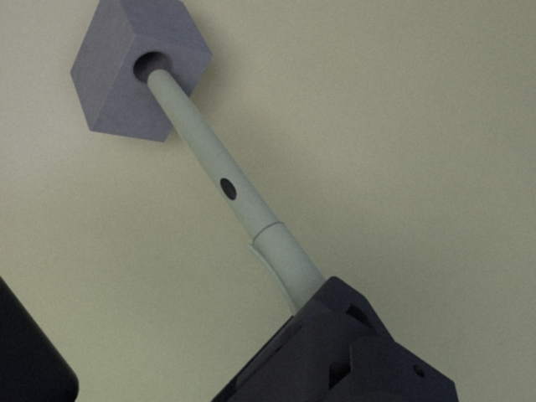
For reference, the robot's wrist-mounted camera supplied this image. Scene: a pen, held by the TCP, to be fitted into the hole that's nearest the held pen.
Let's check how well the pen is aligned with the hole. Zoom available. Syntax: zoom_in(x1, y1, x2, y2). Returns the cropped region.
zoom_in(100, 10, 220, 130)
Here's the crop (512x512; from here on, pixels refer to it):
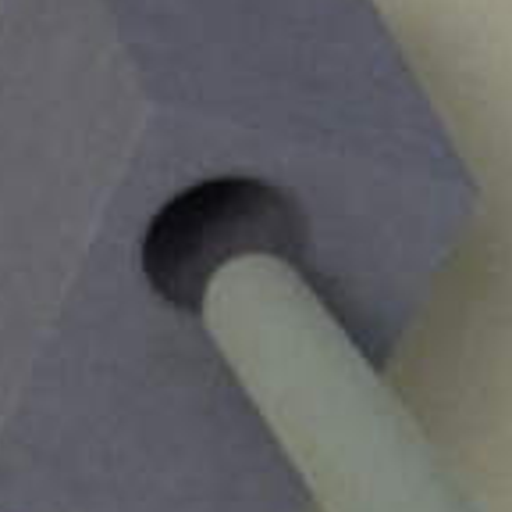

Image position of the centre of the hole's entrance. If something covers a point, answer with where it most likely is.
(222, 245)

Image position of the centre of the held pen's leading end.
(241, 284)

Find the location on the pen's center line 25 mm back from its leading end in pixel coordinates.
(366, 462)

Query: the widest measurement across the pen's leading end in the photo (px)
99 px

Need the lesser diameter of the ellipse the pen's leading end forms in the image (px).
66 px

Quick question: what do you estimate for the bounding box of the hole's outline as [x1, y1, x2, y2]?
[141, 177, 300, 311]

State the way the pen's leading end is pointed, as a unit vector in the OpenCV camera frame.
[-0.53, -0.73, 0.43]

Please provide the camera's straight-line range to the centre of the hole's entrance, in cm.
26.2 cm

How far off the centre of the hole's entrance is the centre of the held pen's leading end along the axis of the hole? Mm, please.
2.9 mm

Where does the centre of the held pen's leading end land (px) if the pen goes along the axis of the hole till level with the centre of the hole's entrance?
(232, 265)

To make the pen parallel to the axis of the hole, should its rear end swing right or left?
Left

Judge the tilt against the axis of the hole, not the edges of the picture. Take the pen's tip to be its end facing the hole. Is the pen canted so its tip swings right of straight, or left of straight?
Left

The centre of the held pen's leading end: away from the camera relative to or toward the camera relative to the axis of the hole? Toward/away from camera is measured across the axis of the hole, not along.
Away

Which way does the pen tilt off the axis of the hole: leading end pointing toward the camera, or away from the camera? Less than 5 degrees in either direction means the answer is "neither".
Toward

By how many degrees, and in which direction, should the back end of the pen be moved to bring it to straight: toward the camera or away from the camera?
8.4°, toward the camera
